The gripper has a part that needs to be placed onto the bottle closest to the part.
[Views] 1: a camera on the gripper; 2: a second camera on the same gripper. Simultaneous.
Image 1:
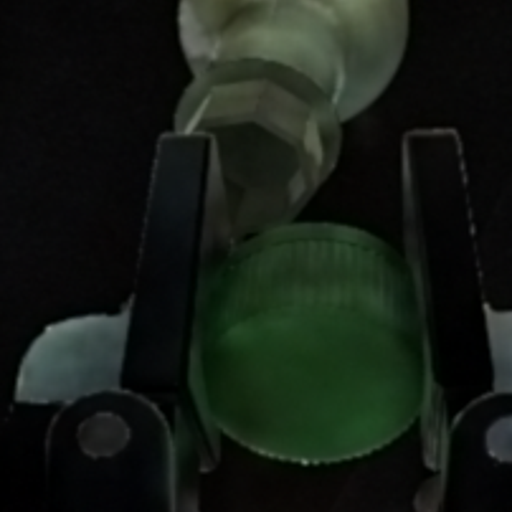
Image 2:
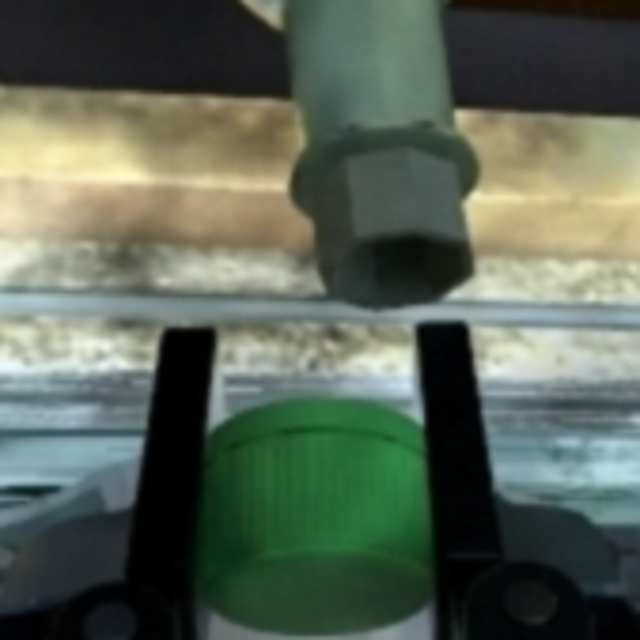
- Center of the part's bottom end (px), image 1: (315, 307)
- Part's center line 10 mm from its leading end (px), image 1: (313, 359)
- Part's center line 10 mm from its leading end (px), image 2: (319, 541)
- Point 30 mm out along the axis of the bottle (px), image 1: (204, 292)
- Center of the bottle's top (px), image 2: (397, 271)
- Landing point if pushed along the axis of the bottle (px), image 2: (300, 257)
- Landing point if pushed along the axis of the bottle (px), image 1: (331, 208)
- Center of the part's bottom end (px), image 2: (317, 452)
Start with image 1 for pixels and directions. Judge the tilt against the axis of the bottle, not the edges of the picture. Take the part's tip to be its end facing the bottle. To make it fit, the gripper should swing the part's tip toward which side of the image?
Right
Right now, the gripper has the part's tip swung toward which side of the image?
Left
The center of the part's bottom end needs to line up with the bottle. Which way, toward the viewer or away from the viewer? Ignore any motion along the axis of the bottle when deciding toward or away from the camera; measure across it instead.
Toward
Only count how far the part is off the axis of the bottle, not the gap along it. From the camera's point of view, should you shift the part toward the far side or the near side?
The near side
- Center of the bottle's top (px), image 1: (242, 175)
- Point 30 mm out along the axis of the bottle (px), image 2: (431, 505)
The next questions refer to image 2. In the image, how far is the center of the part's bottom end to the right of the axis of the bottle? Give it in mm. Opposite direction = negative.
-12.1
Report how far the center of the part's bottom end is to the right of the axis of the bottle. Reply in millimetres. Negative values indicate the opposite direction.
-12.1
